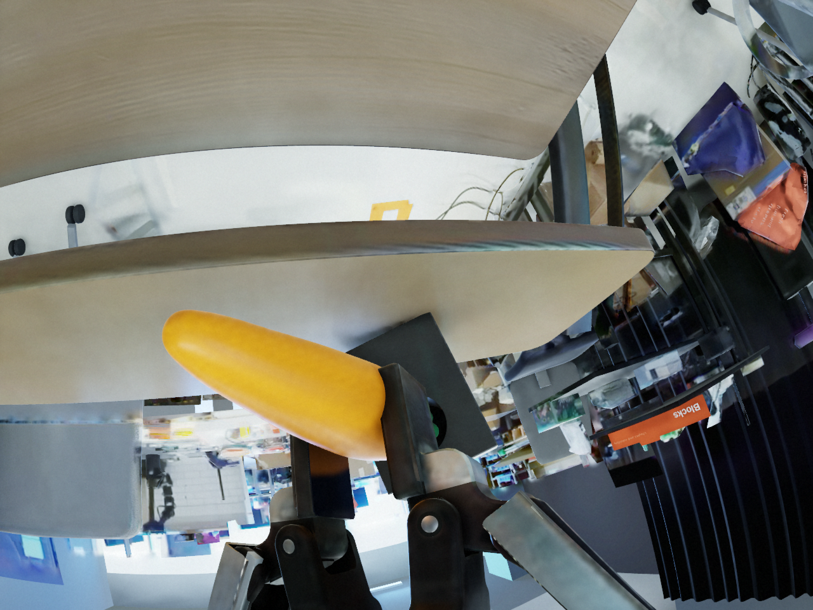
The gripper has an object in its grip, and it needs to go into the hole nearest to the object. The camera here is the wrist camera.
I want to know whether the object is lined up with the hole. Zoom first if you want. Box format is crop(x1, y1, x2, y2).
crop(300, 310, 520, 530)
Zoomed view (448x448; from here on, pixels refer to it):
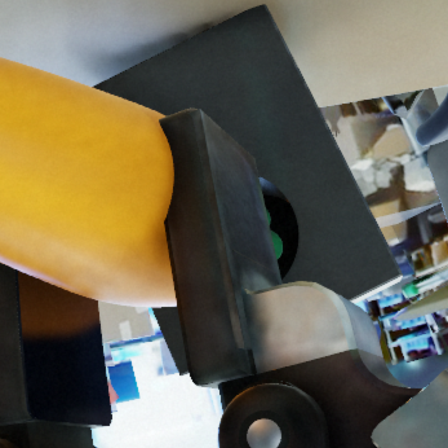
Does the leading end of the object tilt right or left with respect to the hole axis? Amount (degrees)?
Right, 7°
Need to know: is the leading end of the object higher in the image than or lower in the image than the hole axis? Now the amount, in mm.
Lower, 2.5 mm
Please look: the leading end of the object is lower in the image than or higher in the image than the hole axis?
Lower
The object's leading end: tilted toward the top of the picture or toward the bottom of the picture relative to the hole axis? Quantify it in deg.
Down, 2°
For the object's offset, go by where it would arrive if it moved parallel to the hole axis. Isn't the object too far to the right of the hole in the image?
Yes
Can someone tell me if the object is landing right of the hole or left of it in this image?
It's landing right of it.
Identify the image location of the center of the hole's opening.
[232, 236]
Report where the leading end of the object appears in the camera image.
[239, 246]
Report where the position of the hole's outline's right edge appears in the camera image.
[298, 234]
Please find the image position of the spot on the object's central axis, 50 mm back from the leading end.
[141, 211]
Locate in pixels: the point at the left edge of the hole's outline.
[167, 237]
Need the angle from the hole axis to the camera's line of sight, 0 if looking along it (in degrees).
12°
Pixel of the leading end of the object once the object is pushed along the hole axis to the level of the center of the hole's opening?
[242, 247]
